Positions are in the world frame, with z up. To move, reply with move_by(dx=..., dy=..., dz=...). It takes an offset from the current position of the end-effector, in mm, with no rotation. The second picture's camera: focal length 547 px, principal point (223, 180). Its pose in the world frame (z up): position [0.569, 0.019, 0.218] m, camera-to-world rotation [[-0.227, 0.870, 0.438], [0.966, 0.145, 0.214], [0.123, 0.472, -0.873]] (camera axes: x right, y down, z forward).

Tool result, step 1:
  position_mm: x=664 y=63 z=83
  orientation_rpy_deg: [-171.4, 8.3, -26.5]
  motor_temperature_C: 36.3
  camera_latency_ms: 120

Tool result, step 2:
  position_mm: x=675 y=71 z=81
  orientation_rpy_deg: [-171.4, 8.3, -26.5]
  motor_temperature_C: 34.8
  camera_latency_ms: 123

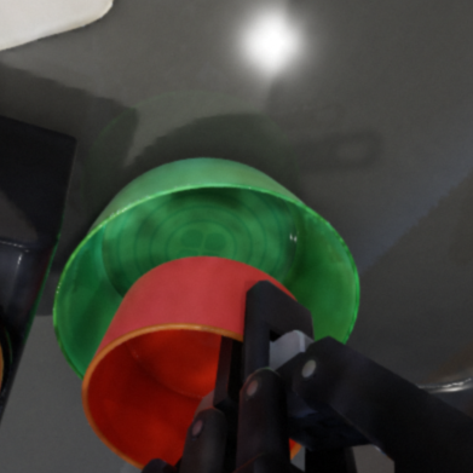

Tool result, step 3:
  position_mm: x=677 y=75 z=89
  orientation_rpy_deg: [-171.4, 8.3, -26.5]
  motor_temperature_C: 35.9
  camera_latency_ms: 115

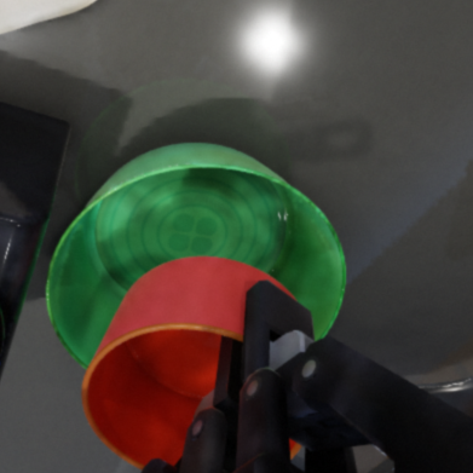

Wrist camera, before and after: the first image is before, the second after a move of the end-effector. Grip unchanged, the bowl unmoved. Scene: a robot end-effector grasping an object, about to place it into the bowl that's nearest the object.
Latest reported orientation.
[-171.4, 8.3, -26.5]
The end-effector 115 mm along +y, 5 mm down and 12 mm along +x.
move_by(dx=12, dy=115, dz=-5)
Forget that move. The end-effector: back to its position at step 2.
move_by(dx=-2, dy=-4, dz=-8)
